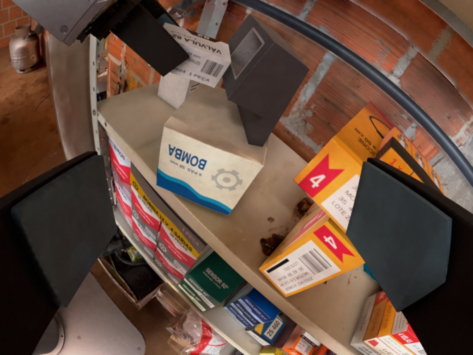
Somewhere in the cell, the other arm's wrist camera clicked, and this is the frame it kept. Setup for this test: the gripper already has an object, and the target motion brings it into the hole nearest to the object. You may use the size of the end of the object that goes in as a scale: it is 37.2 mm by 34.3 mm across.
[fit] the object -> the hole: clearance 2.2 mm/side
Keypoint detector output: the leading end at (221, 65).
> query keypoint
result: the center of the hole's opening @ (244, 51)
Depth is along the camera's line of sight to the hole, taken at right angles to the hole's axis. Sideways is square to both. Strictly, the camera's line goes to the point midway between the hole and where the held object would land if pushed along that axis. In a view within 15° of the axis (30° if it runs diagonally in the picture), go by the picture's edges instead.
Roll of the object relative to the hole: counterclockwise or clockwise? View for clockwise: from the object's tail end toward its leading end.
Clockwise

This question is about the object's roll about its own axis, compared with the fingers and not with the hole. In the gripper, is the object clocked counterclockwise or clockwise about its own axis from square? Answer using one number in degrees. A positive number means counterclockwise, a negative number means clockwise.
-7

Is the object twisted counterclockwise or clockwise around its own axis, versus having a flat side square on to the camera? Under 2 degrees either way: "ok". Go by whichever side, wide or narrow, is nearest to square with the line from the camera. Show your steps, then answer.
Across its leading end, its midline runs from (213, 77) to (230, 53)
Square to the camera, that would run from (214, 81) to (228, 50)
So it's rolled about 29° clockwise
Answer: Clockwise

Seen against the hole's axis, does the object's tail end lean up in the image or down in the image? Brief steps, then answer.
Leading end at (221, 65)
30 mm back along its center line: (194, 55)
If it were straight, that would be at (195, 52)
The difference has a component of 2.8 px down in the image
At about 1.02 px/mm, that's 2.8 / 1.02 = 2.7 mm
Its tail end leans asin(2.7 / 30) = 5° that way, so its leading end points up in the image
Answer: Down
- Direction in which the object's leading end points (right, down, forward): [0.85, 0.18, 0.50]
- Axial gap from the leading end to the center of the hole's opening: 6.5 mm
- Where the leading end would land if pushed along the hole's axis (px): (226, 68)
